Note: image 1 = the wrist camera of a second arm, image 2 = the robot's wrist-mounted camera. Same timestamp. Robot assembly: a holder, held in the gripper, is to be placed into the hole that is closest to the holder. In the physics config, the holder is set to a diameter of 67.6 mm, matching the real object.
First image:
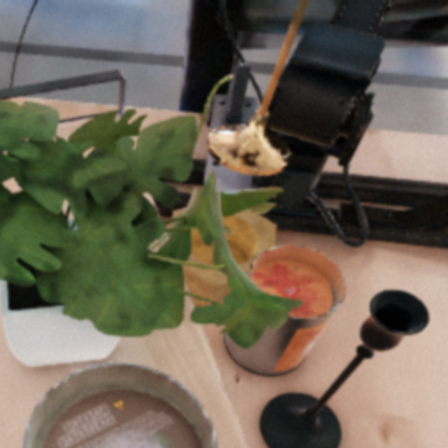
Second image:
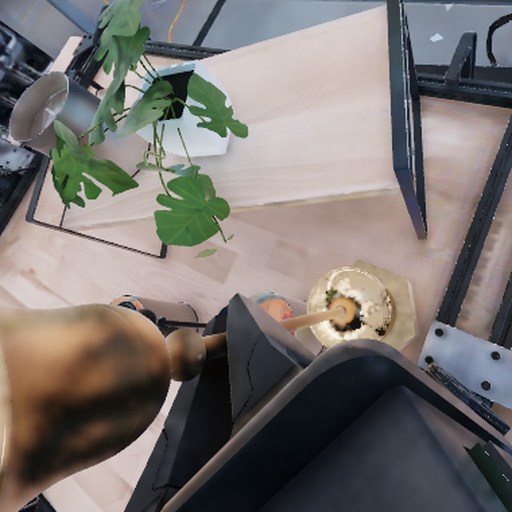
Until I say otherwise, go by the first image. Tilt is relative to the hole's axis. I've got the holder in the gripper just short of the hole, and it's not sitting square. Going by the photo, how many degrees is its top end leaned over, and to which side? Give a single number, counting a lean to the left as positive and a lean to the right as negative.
-4°
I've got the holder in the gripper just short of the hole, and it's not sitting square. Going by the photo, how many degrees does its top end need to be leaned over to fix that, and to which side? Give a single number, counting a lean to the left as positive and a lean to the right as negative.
4°
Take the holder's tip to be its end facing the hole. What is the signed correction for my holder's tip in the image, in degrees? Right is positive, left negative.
4°
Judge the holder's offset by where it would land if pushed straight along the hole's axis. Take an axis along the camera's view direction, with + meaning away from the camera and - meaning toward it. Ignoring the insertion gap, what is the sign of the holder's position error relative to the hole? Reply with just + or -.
+
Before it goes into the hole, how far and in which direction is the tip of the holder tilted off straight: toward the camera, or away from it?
9° toward the camera
